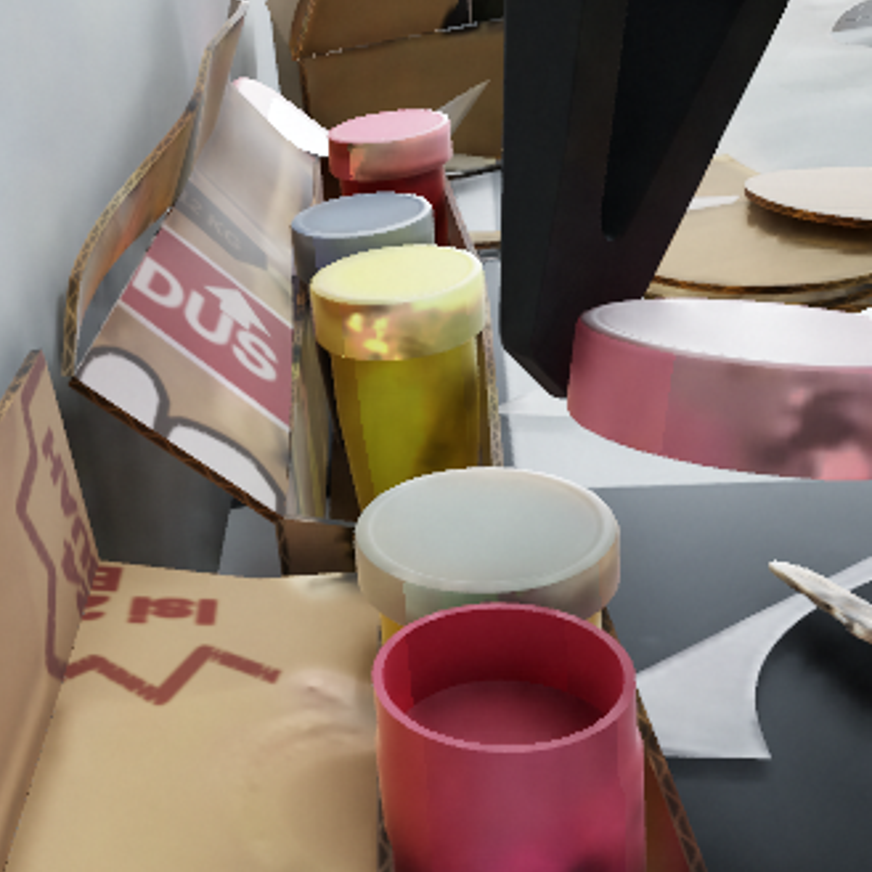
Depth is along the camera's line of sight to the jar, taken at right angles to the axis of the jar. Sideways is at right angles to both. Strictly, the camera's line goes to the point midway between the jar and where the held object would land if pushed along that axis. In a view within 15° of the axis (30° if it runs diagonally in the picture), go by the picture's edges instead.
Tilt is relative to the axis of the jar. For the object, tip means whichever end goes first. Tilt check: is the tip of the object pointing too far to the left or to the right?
left

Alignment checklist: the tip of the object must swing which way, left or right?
right

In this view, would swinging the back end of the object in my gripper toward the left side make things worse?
No

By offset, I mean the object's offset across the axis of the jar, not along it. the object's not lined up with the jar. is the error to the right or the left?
to the right

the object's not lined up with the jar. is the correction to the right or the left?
to the left

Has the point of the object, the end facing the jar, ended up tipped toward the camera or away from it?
Toward the camera
